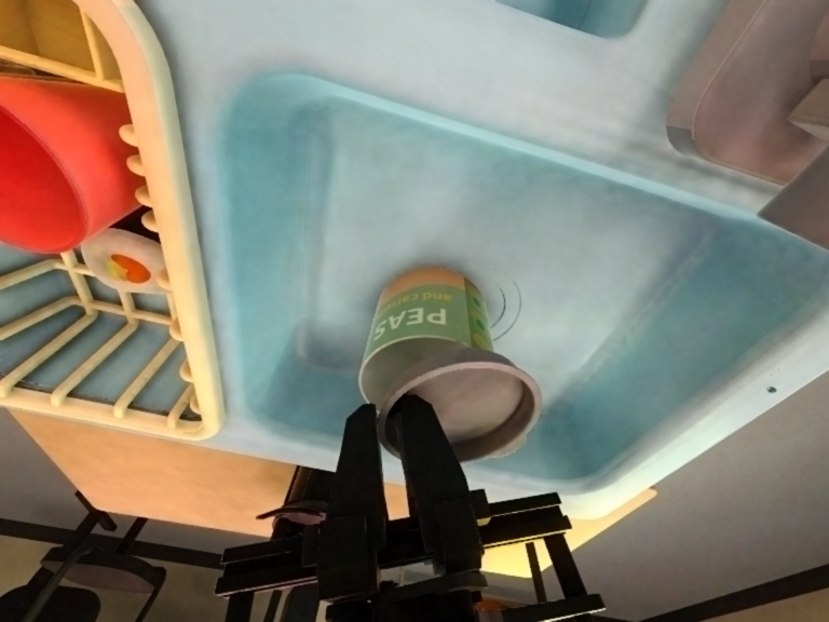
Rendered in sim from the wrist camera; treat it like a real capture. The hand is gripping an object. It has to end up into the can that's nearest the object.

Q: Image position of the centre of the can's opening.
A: [428, 388]
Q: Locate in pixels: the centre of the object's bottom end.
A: [454, 401]
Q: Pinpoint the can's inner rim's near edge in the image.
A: [426, 336]
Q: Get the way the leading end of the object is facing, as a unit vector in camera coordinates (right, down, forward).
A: [-0.13, -0.58, 0.80]
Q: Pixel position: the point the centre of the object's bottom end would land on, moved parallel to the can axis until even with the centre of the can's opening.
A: [453, 386]
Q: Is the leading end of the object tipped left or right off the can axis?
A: left
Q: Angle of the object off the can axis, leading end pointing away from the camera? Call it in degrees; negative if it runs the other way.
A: 0.4
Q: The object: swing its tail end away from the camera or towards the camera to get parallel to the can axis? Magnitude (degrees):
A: away, 0.4°
